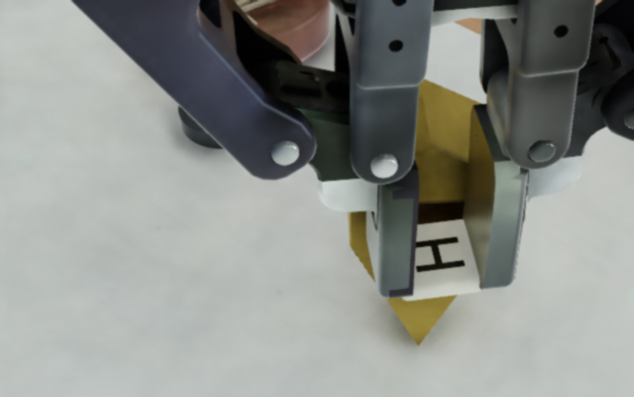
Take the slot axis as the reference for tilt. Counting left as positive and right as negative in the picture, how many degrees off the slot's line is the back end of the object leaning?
-4°

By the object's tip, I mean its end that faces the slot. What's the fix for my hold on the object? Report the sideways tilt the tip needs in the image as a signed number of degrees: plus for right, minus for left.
4°

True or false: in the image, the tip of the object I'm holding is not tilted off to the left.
False

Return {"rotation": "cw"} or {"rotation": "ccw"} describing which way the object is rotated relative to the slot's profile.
{"rotation": "ccw"}

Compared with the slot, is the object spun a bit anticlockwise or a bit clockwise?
anticlockwise

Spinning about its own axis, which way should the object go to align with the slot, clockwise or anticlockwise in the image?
It should go clockwise.

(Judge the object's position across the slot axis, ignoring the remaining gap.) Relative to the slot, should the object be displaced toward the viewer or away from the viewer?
Toward the viewer

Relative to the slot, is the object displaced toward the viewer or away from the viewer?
Away from the viewer

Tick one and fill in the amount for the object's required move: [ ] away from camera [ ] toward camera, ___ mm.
Toward camera, 3 mm

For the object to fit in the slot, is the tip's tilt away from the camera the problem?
No

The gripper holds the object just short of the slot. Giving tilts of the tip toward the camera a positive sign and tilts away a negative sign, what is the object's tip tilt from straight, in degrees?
+4°
